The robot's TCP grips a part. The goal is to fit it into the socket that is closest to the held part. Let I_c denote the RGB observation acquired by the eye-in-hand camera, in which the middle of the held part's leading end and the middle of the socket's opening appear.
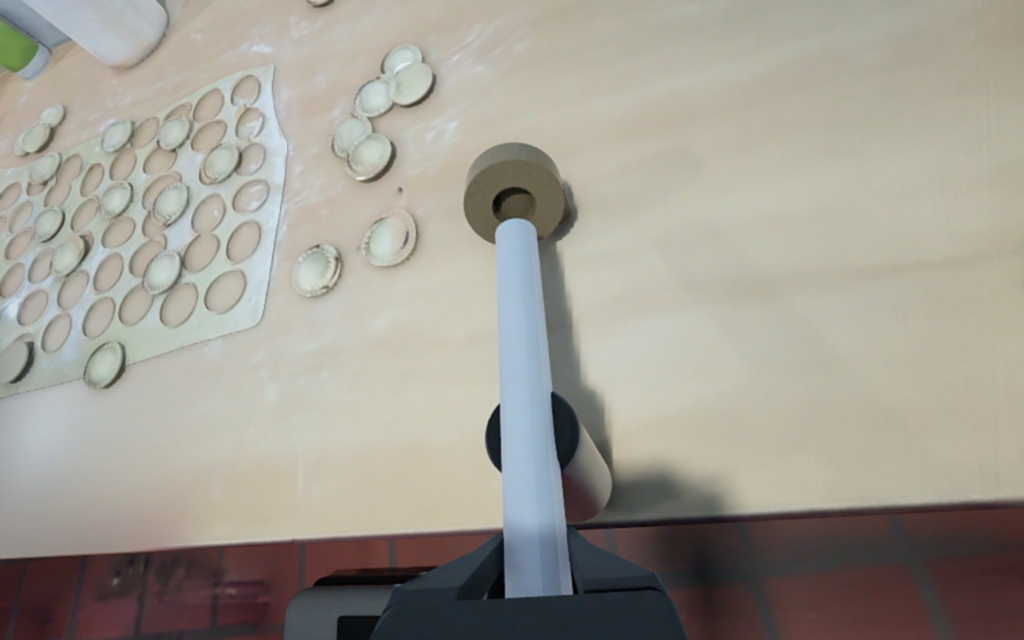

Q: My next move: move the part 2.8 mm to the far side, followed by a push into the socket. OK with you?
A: No. Swing the part's back end 9° to the near side, pivoting on its leading end. Then make that move, and slide it straight in.
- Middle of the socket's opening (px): (514,207)
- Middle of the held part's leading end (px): (515,233)
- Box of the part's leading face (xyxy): [495, 218, 536, 247]
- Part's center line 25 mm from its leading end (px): (517,265)
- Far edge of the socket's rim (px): (515,226)
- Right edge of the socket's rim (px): (536,205)
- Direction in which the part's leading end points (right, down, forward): [-0.04, -0.81, 0.58]
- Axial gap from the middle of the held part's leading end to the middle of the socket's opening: 33.4 mm
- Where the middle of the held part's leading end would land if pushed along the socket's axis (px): (514,203)
